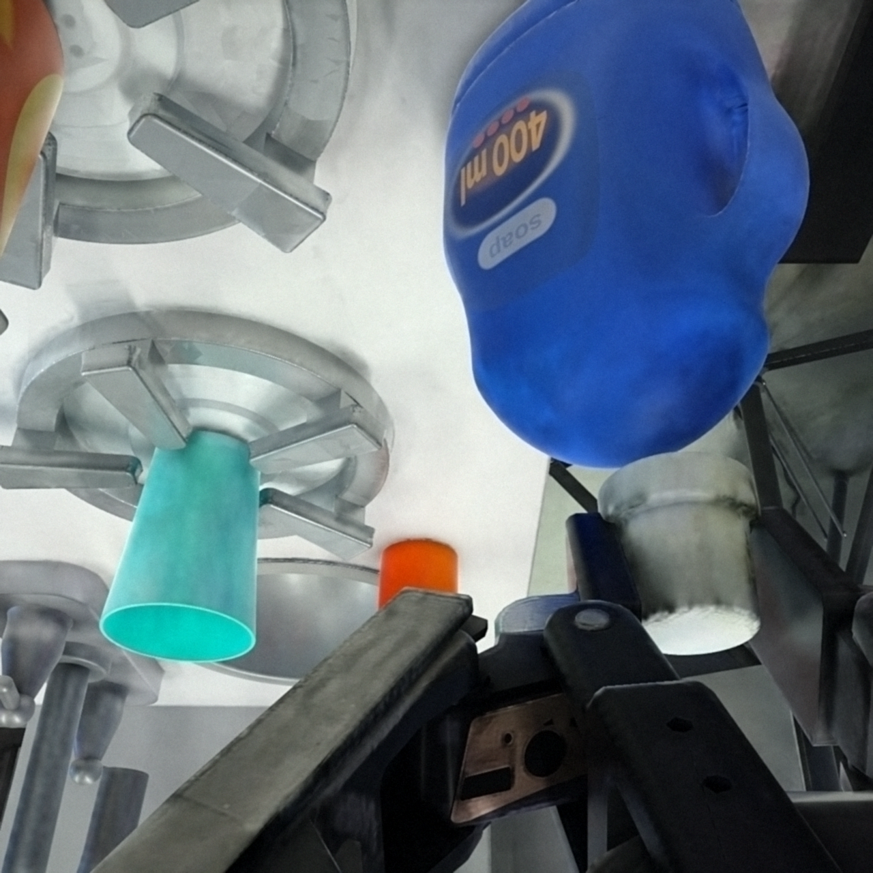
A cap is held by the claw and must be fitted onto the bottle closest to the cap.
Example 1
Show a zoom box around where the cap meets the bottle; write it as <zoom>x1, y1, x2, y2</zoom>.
<zoom>460, 340, 850, 730</zoom>
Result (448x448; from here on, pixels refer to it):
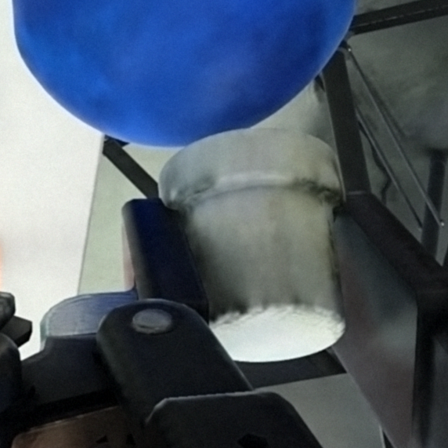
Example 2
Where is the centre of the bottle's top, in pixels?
[204, 120]
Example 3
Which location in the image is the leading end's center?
[246, 173]
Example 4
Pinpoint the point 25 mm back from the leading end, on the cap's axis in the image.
[270, 337]
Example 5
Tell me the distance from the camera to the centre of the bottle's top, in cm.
17.2 cm
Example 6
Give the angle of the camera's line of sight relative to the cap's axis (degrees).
61°
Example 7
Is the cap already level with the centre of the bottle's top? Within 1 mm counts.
No
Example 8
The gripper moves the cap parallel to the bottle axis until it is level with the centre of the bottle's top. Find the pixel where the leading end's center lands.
[238, 116]
